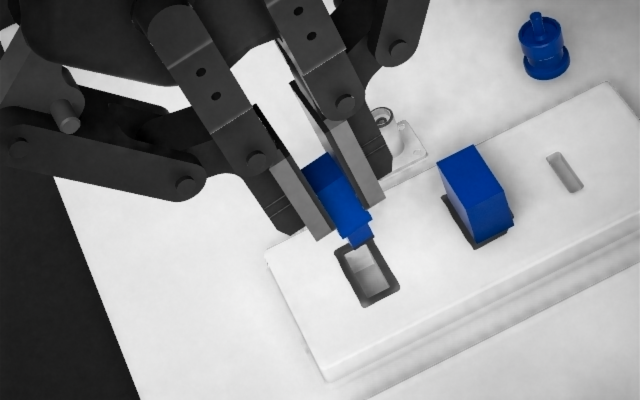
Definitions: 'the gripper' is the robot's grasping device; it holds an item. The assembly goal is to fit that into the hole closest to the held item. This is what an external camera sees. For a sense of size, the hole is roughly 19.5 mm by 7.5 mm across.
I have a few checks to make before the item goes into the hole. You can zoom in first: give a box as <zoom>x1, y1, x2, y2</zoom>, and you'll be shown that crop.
<zoom>260, 100, 510, 350</zoom>
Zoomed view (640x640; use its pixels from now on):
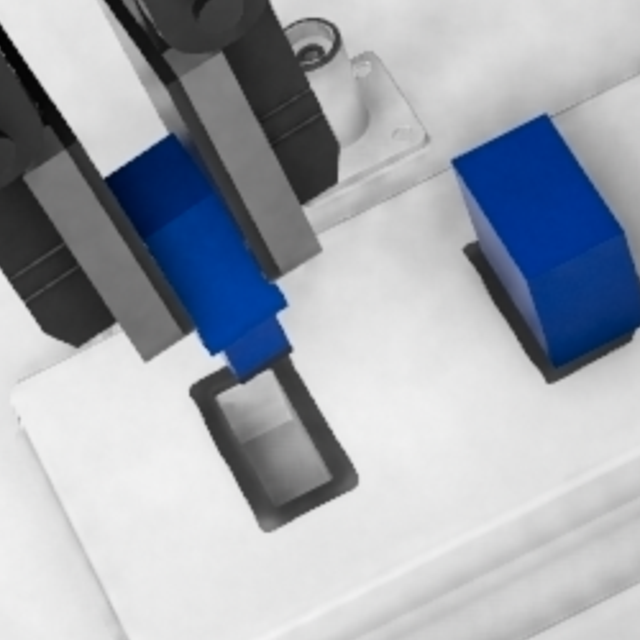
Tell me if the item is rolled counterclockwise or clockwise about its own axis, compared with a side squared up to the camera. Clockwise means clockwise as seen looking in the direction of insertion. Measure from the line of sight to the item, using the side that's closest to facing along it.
Counterclockwise
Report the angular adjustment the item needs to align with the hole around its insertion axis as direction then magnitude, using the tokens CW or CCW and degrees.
CW 7
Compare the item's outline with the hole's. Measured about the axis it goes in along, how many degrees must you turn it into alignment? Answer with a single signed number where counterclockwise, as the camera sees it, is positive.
-7 degrees
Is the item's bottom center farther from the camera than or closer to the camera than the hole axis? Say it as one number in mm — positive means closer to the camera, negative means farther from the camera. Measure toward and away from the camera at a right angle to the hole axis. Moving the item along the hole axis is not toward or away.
0.9
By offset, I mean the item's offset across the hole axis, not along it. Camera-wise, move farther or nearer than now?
Farther
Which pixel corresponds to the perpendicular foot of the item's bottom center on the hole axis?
[219, 309]
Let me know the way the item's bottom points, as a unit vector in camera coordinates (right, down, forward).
[0.29, 0.52, 0.81]
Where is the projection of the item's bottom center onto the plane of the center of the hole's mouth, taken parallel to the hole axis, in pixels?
[279, 437]
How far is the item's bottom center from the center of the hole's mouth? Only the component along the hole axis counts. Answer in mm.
23.2 mm
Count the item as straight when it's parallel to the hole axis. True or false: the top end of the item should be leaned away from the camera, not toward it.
True
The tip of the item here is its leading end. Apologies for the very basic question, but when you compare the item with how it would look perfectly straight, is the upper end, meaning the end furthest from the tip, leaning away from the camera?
No
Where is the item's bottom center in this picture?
[227, 312]
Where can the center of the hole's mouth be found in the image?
[272, 434]
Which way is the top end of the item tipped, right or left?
It's tipped left.
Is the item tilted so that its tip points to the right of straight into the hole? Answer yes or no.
yes
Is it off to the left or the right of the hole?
right
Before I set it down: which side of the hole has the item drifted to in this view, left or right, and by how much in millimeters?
Right, 0.7 millimeters
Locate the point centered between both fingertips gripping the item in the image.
[174, 215]
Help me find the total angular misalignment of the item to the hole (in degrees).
7 degrees
